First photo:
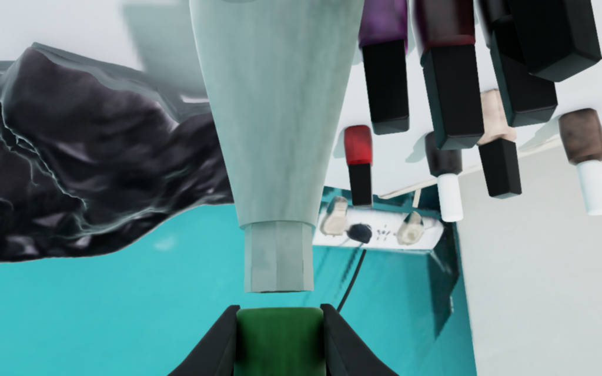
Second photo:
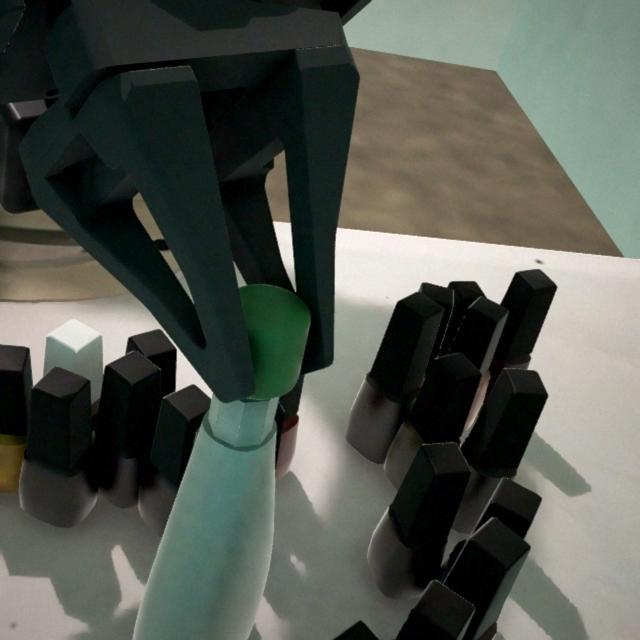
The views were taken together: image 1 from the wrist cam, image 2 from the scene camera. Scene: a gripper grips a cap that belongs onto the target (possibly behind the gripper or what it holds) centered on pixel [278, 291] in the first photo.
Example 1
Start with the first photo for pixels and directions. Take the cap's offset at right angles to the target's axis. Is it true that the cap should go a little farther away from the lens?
No
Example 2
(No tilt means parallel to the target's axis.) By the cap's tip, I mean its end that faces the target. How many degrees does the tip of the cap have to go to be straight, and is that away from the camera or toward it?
1.6°, toward the camera
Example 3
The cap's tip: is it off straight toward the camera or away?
Away, by 1.6°.
